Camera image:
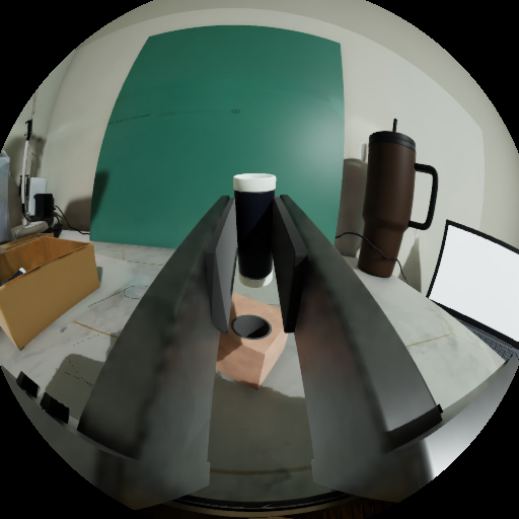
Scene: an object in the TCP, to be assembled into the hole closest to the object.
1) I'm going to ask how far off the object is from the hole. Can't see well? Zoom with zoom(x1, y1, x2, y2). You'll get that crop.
zoom(110, 120, 400, 410)
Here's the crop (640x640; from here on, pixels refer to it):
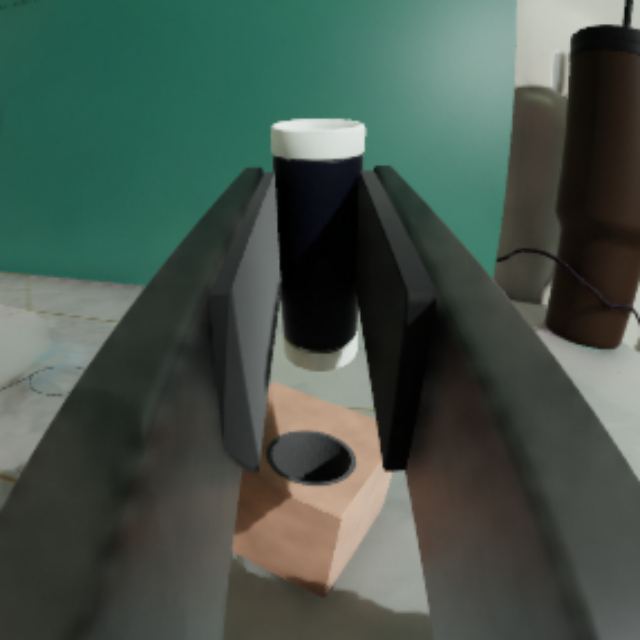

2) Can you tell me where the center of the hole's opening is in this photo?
(311, 456)

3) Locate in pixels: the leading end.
(320, 348)

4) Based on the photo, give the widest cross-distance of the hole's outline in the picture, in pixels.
80 px

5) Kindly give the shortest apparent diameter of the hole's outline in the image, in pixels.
48 px

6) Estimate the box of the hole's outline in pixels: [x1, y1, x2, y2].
[271, 433, 351, 482]

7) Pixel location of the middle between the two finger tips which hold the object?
(319, 233)

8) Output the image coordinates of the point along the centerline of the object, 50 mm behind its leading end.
(318, 156)

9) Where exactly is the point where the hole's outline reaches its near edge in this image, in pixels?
(308, 482)

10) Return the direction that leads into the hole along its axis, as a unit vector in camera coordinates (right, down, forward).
[-0.13, 0.94, 0.31]

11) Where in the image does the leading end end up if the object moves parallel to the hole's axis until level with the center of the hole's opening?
(310, 426)

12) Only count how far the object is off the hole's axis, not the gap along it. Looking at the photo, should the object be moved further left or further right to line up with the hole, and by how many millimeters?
Further right, 1 mm

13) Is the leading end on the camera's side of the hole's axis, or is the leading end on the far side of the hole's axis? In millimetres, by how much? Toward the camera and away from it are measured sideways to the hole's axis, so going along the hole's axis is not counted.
Far side, 14 mm

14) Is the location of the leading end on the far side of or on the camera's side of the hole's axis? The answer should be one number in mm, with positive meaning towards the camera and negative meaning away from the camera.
-14

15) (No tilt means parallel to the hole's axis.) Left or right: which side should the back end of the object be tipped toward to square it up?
Right

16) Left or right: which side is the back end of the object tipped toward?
Left

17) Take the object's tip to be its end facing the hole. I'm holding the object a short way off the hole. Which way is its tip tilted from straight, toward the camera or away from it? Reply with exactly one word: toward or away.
away

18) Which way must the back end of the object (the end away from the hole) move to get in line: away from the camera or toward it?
Away from the camera
